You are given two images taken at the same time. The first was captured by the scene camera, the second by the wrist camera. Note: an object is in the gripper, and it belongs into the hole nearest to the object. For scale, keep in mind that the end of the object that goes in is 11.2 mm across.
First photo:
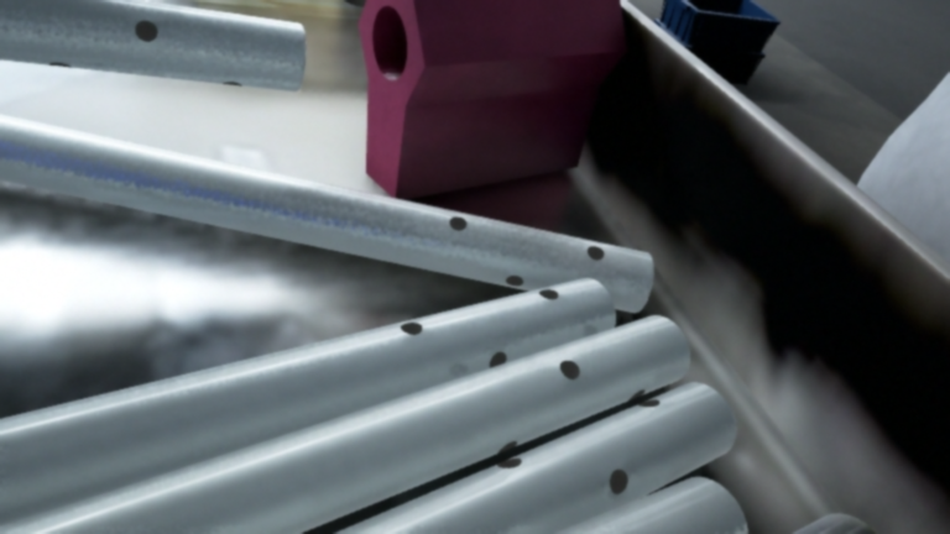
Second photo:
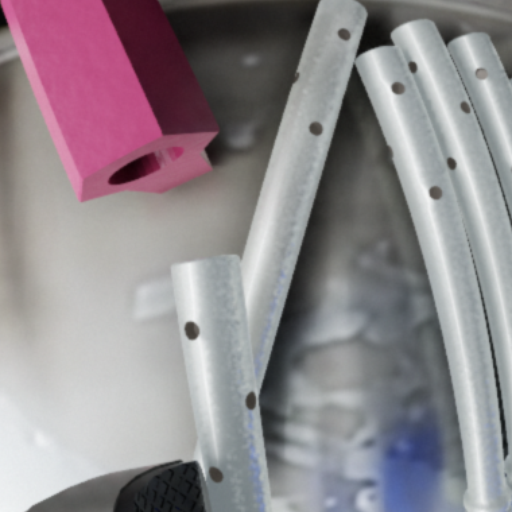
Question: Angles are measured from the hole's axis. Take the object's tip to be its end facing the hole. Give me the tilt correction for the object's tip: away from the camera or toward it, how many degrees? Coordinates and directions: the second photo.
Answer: Toward the camera, 3°
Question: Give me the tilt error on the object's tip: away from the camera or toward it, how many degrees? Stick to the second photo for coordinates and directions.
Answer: Away from the camera, 3°
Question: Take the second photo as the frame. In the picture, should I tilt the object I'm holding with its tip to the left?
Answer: Yes
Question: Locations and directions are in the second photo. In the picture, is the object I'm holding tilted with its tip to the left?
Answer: No
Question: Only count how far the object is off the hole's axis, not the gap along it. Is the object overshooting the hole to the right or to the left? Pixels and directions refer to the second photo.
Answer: right
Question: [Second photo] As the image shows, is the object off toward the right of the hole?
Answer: Yes
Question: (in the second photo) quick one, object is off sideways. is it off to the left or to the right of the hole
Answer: to the right
